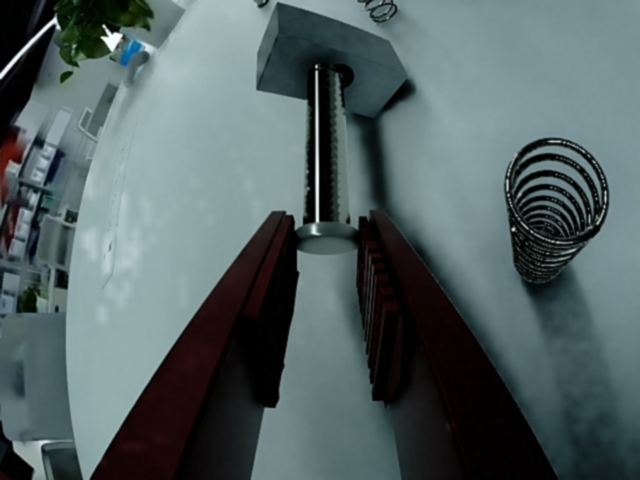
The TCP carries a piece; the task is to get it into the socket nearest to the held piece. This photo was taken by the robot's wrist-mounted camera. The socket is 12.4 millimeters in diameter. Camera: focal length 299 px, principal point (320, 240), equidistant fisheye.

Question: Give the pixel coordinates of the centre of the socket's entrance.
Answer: (336, 77)
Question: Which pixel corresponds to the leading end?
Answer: (325, 75)
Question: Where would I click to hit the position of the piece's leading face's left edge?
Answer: (307, 78)
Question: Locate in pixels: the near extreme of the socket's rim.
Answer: (333, 64)
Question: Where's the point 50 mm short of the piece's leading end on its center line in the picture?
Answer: (326, 210)
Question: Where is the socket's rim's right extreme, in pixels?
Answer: (354, 74)
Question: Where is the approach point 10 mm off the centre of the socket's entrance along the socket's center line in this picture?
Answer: (341, 95)
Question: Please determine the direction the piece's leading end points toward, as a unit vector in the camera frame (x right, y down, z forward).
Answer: [0.00, -0.95, 0.30]
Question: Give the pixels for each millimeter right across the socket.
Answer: 2.8
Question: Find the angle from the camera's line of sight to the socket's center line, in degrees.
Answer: 38.7°
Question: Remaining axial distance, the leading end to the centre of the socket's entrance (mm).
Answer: 2.5 mm
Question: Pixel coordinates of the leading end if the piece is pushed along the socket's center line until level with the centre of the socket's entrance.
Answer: (324, 71)
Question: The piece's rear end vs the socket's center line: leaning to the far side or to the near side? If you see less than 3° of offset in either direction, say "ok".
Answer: ok
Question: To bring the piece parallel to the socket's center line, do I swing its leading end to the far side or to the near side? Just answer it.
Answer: far side
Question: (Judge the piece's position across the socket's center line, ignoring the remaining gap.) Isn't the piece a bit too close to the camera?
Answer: Yes
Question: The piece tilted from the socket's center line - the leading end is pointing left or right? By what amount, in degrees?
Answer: right, 7.7°
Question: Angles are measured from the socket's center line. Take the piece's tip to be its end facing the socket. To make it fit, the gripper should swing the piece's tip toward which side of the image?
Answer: Left
